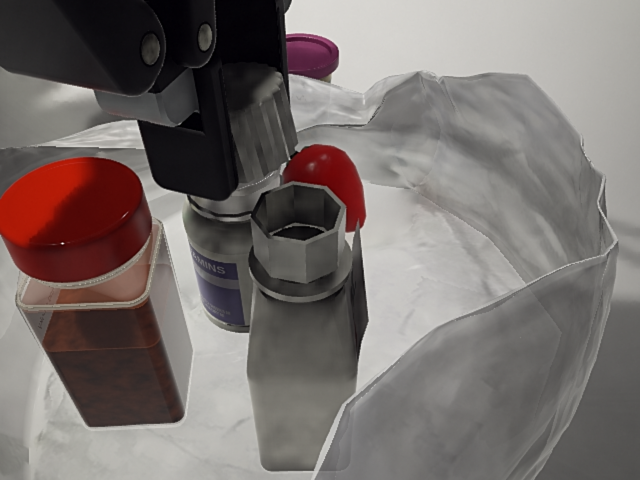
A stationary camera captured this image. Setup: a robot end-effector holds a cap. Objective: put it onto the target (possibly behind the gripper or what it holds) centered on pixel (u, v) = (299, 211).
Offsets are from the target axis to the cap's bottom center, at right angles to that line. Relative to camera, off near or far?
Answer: Far

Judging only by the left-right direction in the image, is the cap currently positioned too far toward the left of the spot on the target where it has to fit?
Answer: Yes

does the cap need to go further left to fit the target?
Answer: no

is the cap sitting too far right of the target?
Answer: no

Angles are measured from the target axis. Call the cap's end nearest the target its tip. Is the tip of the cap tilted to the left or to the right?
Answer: The tip is tilted to the right.

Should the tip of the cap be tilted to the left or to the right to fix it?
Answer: The tip should be tilted to the left.

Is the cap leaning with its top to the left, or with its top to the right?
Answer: Top to the left

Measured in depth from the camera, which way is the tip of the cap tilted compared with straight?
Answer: Toward the camera

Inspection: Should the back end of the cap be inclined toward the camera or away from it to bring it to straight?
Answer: The back end should be inclined 5° toward the camera.
